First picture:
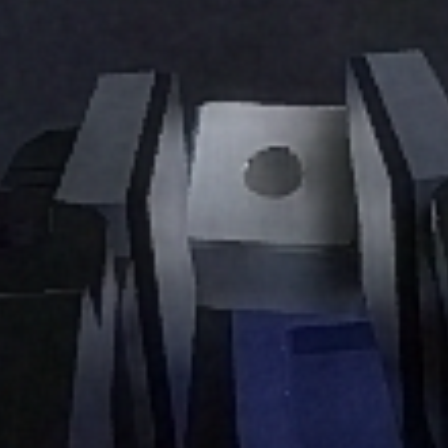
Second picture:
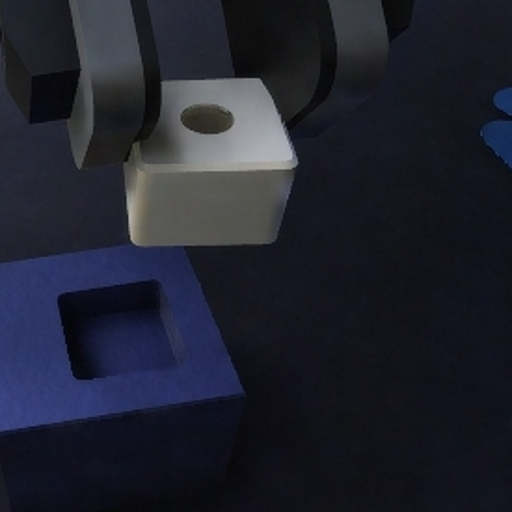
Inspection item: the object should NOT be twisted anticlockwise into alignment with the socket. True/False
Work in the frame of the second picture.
False
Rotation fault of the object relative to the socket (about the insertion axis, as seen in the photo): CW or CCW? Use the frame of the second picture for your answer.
CW
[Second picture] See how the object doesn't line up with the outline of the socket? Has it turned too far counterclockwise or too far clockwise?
clockwise
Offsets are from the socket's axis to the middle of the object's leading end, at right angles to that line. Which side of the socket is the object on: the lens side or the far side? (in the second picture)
the lens side
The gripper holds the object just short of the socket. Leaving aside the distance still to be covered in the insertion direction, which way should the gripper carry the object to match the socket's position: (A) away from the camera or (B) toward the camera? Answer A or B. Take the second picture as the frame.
A
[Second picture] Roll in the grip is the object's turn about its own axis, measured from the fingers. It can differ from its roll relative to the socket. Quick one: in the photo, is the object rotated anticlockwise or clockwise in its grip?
It's rotated clockwise in its grip.
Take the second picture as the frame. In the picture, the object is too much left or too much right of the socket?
Too much right
